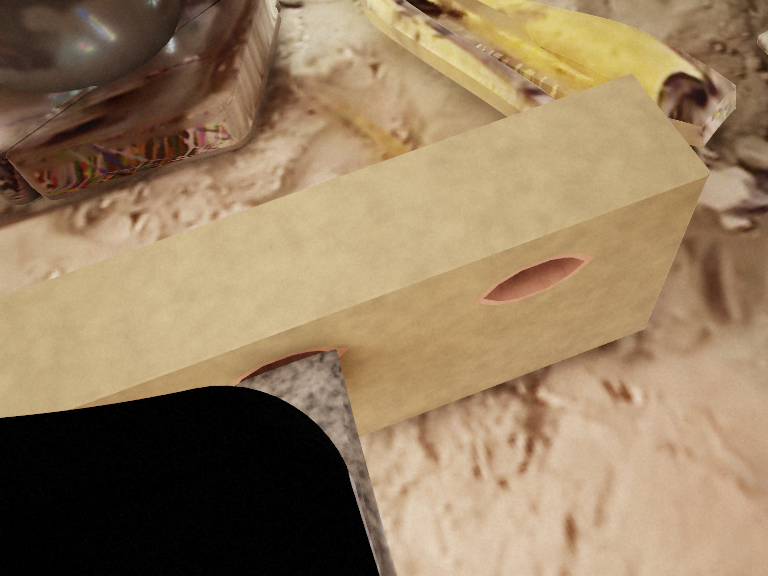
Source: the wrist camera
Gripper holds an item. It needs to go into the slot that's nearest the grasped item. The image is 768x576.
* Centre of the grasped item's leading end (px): (285, 367)
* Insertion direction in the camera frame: [-0.32, -0.79, 0.52]
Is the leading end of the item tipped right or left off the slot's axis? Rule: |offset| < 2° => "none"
none
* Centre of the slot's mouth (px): (285, 371)
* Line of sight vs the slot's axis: 63°
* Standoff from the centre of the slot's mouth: 1.8 mm
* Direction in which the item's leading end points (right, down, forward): [-0.31, -0.78, 0.55]
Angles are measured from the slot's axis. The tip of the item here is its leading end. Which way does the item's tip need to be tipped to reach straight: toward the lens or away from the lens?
Toward the lens, by 2°.
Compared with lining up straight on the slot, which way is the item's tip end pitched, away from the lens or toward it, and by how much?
Away from the lens, 2°
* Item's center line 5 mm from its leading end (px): (290, 386)
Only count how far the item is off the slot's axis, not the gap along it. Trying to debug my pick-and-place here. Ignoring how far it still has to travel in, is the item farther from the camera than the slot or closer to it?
Closer
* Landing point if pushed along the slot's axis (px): (283, 360)
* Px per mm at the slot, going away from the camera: 2.0
